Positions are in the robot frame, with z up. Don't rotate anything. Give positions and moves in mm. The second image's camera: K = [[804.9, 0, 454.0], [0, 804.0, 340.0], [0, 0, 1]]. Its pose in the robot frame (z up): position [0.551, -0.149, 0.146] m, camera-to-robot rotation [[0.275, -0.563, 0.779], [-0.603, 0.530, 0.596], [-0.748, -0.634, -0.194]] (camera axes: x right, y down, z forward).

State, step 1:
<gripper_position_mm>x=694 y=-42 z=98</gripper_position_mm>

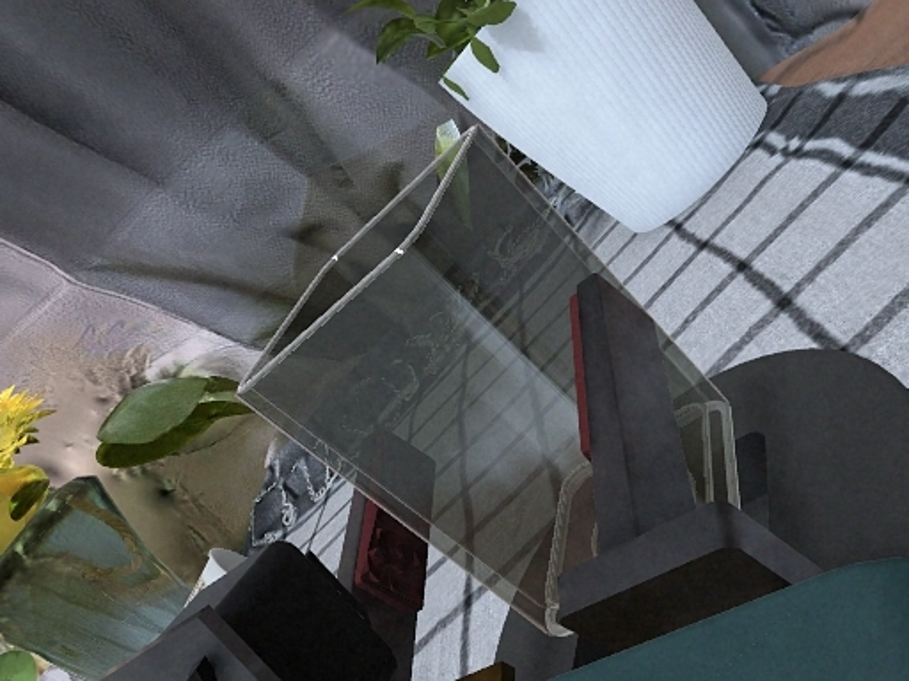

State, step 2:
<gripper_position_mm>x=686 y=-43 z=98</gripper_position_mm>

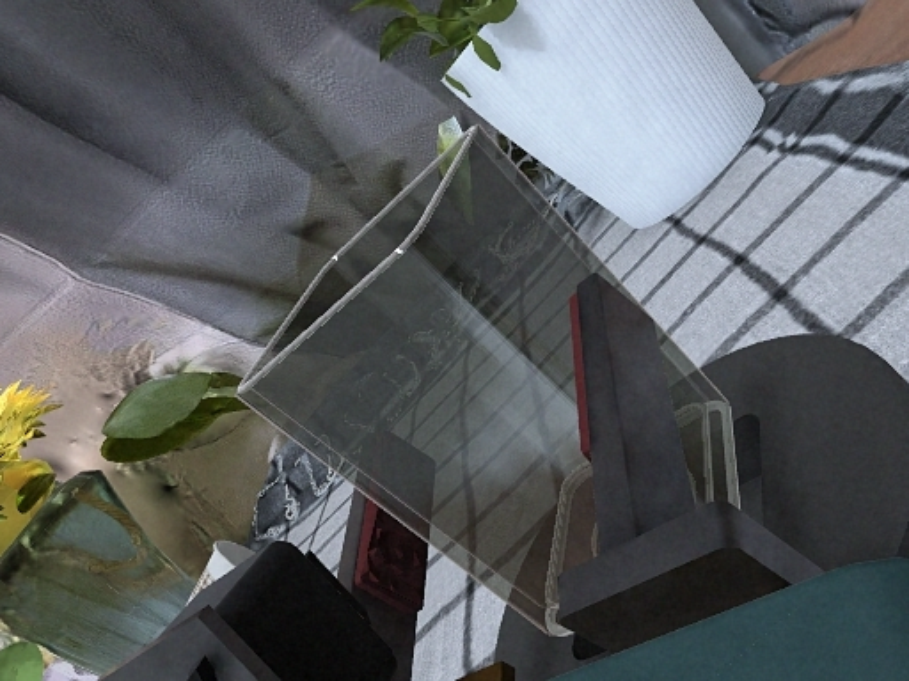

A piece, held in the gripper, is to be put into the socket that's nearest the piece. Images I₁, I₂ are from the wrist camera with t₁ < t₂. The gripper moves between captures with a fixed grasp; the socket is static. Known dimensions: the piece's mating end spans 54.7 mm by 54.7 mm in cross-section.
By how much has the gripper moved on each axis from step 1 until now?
x=-8 y=-1 z=0
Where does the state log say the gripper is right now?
x=686 y=-43 z=98
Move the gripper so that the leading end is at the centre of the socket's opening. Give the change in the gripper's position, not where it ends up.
x=1 y=0 z=-7
